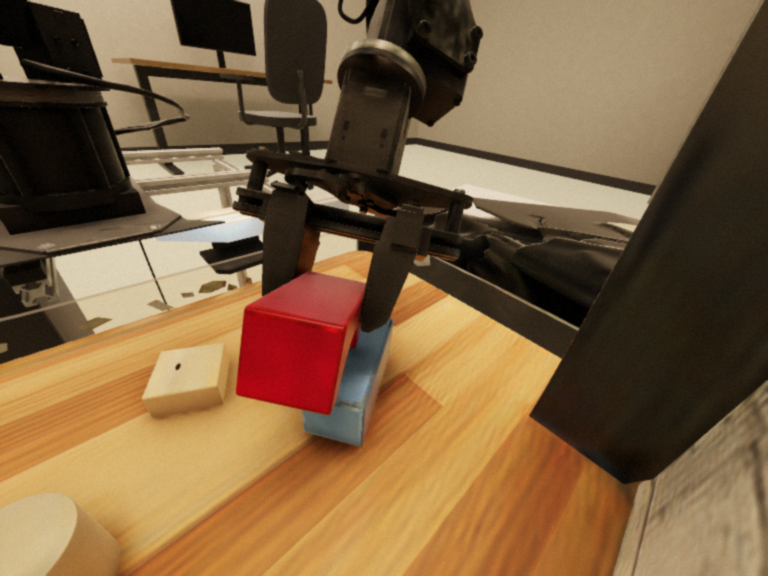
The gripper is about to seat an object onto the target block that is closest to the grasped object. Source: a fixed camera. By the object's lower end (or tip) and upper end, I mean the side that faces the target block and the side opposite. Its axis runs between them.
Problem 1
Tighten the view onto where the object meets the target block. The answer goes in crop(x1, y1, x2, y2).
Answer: crop(90, 196, 470, 576)
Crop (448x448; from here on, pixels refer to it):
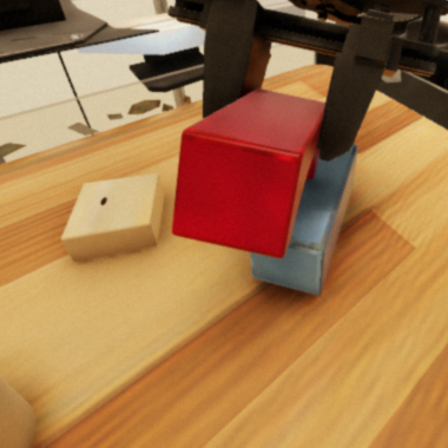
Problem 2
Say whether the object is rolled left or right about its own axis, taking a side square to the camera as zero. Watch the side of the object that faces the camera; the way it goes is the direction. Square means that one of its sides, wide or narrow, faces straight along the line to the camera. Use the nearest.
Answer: Left
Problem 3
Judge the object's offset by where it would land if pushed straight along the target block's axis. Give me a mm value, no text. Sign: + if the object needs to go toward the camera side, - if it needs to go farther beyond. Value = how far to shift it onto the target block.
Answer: -19
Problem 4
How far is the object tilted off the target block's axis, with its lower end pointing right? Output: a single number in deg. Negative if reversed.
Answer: -10.0
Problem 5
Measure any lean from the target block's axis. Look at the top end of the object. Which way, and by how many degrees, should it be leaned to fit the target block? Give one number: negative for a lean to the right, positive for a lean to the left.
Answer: +10.0°
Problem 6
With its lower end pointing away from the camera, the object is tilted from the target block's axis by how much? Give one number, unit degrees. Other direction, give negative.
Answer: -18.0
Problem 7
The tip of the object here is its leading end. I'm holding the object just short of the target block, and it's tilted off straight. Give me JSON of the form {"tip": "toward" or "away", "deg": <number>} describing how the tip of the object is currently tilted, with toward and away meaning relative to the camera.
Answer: {"tip": "toward", "deg": 18.0}
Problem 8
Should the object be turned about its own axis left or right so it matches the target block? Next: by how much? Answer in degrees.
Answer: Left, 6.5 degrees
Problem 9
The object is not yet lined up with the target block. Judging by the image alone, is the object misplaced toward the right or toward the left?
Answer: Toward the left
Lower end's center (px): (260, 196)
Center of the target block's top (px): (310, 180)
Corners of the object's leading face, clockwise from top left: (247, 156), (316, 171), (282, 264), (169, 239)
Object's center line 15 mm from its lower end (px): (267, 155)
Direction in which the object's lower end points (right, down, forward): [-0.20, 0.95, 0.23]
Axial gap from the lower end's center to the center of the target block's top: 12 mm
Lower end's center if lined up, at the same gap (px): (311, 156)
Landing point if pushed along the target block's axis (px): (262, 221)
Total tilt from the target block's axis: 20.5 degrees
